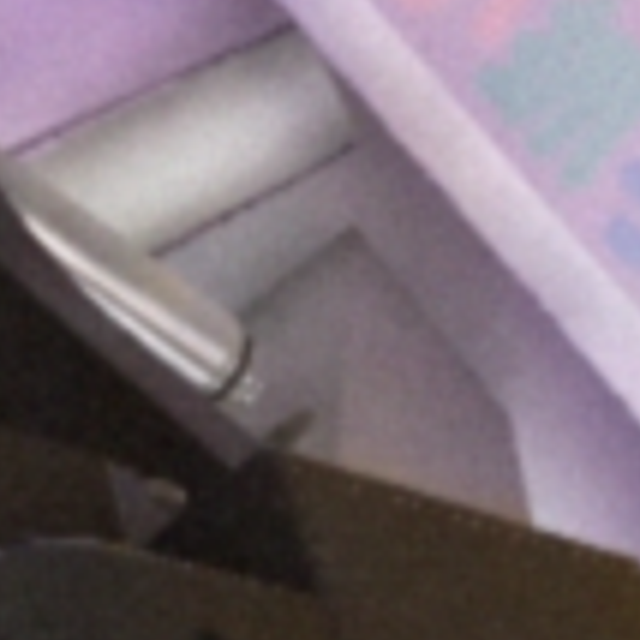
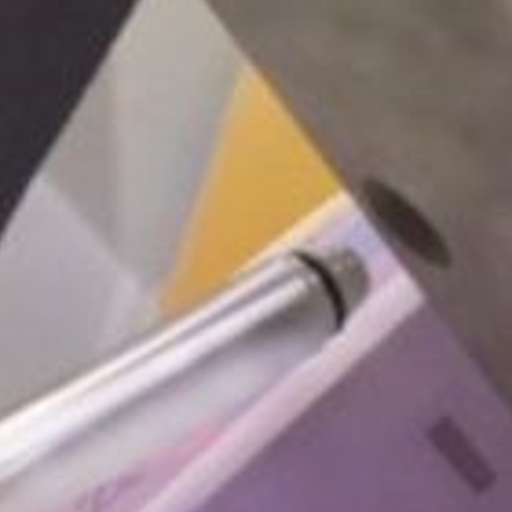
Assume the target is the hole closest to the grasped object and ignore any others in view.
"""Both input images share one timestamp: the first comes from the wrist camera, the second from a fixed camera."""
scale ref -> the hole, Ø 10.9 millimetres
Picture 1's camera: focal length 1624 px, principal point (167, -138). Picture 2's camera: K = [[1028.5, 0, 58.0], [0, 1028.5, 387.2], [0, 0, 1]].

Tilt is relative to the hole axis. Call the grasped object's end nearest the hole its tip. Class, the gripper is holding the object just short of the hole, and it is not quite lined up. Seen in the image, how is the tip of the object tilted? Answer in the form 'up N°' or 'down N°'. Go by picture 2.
down 10°
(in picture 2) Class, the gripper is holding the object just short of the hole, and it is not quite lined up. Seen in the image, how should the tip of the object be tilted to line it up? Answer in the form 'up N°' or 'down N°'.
up 10°
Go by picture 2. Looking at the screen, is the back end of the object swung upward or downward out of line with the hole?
upward
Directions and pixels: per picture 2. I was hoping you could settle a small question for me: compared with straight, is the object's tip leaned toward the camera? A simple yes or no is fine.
No
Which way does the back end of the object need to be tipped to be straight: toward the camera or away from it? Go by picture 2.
The back end needs to be tipped away from the camera.
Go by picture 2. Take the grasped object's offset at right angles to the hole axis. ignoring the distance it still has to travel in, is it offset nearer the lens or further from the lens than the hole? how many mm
further from the lens, 2.1 mm
